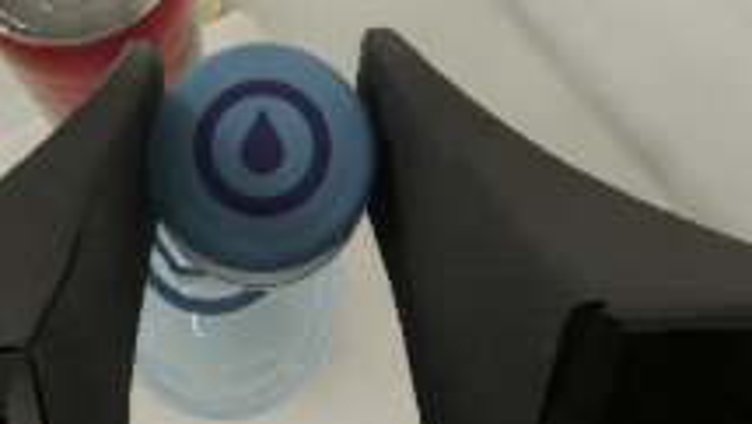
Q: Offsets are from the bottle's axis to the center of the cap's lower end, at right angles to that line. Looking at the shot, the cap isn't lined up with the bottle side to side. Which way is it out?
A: Right
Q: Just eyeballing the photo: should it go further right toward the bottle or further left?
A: It should go further left.
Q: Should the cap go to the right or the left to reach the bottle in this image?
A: The left
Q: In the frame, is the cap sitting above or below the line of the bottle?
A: Below
